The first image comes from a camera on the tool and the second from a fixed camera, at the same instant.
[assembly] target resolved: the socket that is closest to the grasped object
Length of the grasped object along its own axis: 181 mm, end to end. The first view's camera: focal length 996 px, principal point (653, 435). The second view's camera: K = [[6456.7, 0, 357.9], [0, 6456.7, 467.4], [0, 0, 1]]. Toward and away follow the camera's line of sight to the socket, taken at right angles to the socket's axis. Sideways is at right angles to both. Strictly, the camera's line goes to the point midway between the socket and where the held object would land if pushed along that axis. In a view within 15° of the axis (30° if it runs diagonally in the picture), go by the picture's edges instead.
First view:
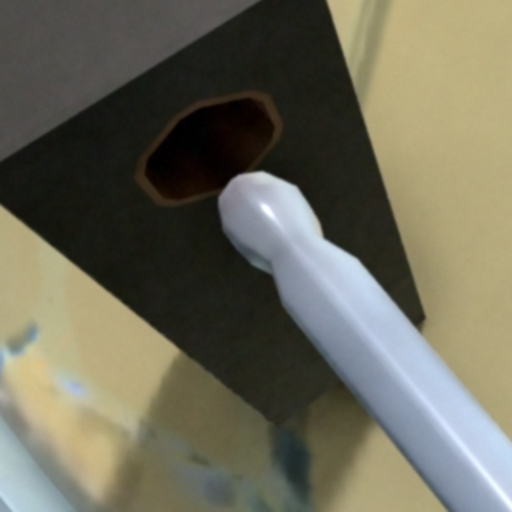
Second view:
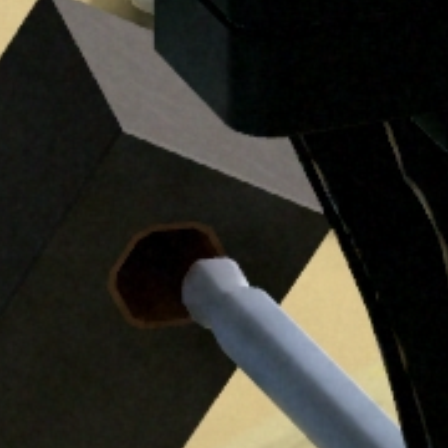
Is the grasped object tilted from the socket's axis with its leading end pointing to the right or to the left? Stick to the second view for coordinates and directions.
left
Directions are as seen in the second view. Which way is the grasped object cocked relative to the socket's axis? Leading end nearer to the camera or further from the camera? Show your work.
Leading end at (204, 281)
30 mm back along its center line: (317, 395)
If it were straight, that would be at (291, 442)
The difference has a component of 26.6 px nearer to the camera
At about 7.94 px/mm, that's 26.6 / 7.94 = 3.4 mm
Its tail end leans asin(3.4 / 30) = 7° that way, so its leading end points further from the camera
Answer: further
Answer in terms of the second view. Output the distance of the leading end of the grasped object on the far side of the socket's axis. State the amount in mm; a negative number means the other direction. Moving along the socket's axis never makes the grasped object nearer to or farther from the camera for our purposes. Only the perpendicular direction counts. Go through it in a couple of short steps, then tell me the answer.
The second view: leading end at (204, 281), socket at (169, 275)
The first view: leading end at (248, 195), socket at (212, 150)
Let g be the gap along the axis, d the offset away from the second view's camera, and s the offset to the right in the second view
s ≈ 2.9 mm
In the second view it looks 2.2 mm out along the axis: 0.6 g + 0.8 d = 2.2
In the first view it looks 4.0 mm out along the axis: 0.87 g + 0.3 d - 0.4 s = 4.0
Solving: g = 6.7 mm, d = -2.3 mm
Answer: -2.3
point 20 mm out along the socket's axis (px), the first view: (365, 335)
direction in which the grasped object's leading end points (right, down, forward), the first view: [-0.65, -0.72, 0.24]
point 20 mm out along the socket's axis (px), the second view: (225, 380)
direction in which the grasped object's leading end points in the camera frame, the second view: [-0.39, -0.40, 0.83]
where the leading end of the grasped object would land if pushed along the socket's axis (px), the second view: (185, 246)
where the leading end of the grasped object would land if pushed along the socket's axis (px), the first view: (194, 130)
